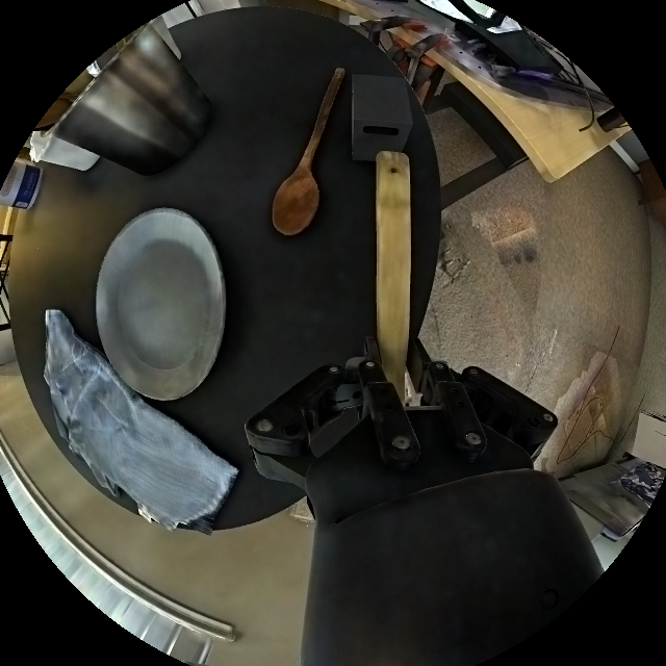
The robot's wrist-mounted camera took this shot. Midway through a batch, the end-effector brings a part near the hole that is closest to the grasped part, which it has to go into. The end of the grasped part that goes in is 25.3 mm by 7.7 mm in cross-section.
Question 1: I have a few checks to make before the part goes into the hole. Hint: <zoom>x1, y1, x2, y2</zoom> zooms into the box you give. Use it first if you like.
<zoom>290, 110, 460, 280</zoom>
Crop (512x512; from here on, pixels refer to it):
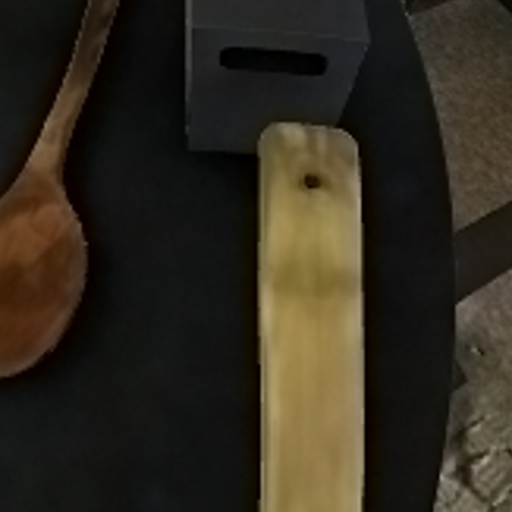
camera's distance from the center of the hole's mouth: 21.4 cm
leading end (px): (308, 129)
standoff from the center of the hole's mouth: 0.0200 m
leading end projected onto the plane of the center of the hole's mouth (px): (303, 70)

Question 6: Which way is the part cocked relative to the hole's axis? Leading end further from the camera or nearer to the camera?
further

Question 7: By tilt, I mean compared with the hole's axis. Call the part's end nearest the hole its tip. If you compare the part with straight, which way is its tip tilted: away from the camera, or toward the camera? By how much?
Away from the camera, 4 degrees
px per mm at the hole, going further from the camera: 2.2
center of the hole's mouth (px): (273, 61)

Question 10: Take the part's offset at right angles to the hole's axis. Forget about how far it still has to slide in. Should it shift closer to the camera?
Yes

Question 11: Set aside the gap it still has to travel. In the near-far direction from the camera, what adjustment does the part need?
Move it nearer the camera.

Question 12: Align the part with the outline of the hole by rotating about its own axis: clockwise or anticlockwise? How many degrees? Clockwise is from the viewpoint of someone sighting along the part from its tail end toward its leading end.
2 degrees anticlockwise
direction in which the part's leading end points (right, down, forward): [0.04, -1.00, -0.07]
